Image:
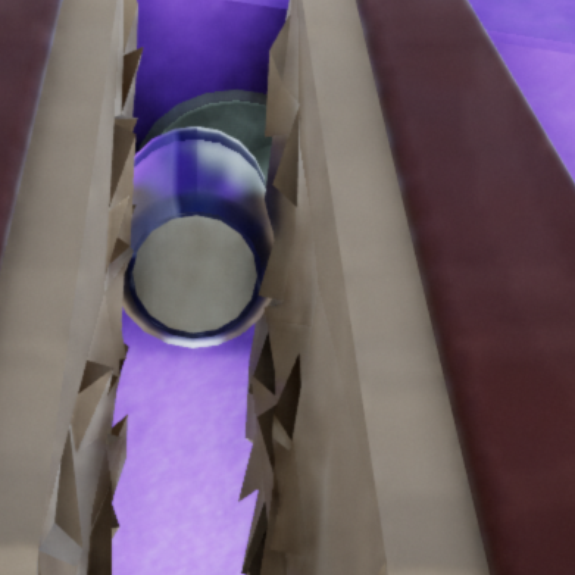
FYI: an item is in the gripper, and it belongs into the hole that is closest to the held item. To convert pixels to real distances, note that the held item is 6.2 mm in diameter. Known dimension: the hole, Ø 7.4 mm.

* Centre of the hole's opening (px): (232, 171)
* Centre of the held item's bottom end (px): (194, 193)
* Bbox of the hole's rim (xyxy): [148, 100, 316, 238]
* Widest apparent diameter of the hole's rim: 169 px
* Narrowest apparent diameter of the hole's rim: 136 px
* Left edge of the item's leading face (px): (122, 195)
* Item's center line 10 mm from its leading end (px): (194, 266)
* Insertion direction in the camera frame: [0.03, -0.56, 0.83]
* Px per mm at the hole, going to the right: 22.7
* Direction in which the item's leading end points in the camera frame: [0.05, -0.25, 0.97]
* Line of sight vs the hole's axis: 35°
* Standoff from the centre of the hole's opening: 1 mm
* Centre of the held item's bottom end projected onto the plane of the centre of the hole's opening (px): (193, 176)

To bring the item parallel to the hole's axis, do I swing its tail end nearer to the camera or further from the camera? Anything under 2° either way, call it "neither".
Further

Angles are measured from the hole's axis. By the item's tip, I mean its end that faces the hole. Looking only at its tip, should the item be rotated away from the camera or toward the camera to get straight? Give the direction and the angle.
Toward the camera, 20°

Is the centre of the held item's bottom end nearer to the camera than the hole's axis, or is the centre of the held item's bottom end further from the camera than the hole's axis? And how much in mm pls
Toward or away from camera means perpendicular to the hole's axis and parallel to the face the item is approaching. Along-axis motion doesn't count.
0 mm

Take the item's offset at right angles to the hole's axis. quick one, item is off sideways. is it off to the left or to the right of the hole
to the left

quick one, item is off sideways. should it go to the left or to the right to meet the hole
to the right
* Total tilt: 20°
